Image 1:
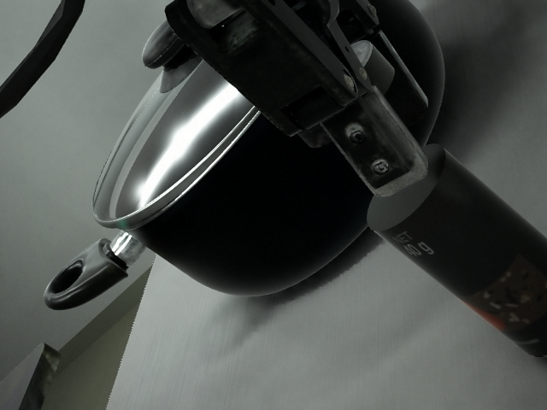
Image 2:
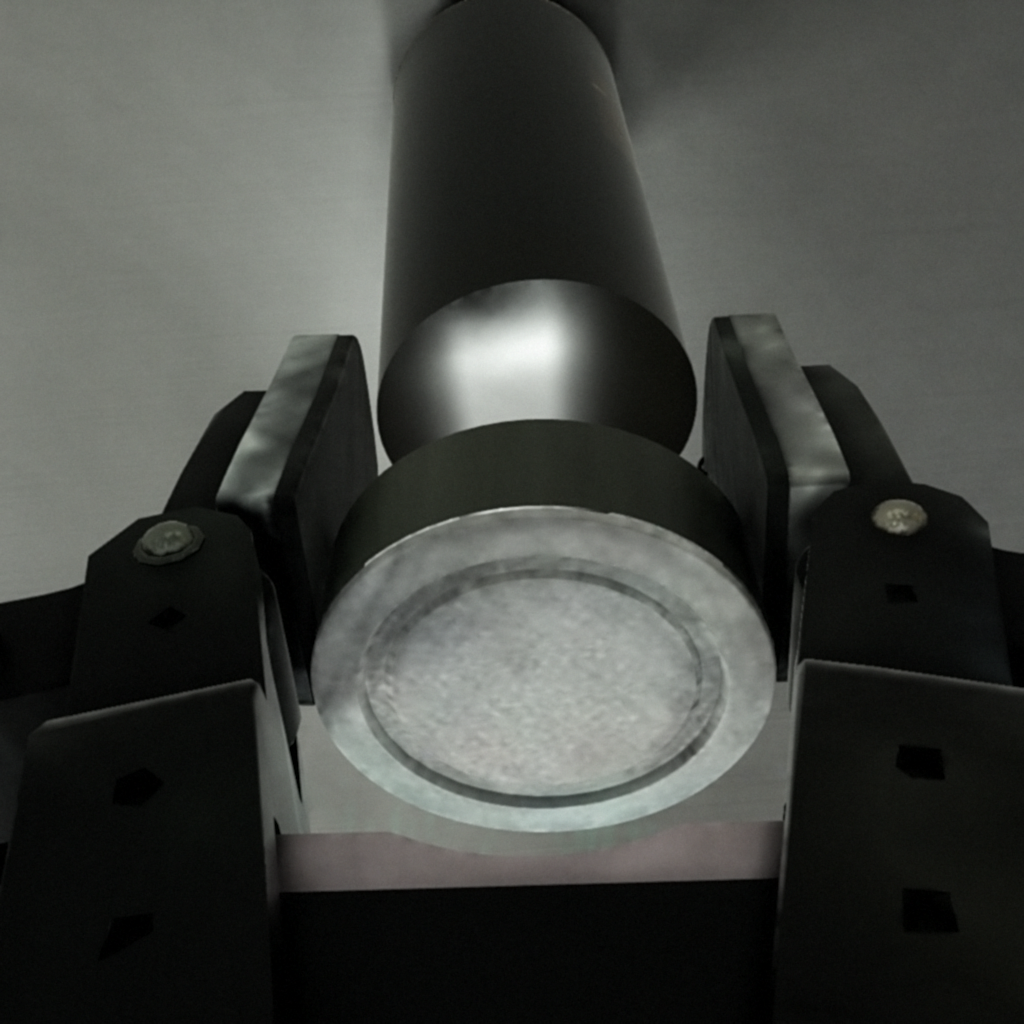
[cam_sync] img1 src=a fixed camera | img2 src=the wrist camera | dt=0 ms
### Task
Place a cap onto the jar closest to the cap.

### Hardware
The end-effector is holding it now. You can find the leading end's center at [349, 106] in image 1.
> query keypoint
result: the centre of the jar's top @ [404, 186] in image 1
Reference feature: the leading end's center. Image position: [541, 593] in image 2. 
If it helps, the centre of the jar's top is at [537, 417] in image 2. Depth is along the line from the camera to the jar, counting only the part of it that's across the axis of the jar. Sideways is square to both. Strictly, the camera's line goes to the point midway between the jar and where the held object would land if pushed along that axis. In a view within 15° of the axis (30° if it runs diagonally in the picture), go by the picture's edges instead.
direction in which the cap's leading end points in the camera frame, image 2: [0.01, -0.63, 0.77]
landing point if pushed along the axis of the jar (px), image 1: [423, 168]
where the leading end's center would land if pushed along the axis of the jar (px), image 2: [519, 357]
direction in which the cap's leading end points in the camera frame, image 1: [0.68, 0.66, 0.32]
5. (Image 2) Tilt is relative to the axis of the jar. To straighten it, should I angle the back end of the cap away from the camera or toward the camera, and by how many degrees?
Away from the camera, 5 degrees
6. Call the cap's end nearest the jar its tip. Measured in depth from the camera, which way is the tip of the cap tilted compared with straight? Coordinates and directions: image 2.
Away from the camera
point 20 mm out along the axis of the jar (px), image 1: [366, 154]
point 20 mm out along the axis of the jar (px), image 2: [549, 531]
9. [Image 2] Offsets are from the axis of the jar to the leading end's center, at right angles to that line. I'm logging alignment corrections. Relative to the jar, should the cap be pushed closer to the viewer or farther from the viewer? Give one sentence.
It should be pushed farther from the viewer.
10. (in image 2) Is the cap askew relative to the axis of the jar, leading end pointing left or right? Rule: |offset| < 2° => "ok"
right
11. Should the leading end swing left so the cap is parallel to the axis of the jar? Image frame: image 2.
yes
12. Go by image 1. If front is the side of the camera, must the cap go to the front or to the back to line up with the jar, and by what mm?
To the back, 2.2 mm.
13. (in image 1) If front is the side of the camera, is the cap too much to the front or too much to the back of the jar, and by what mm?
Too much to the front, 2.2 mm.
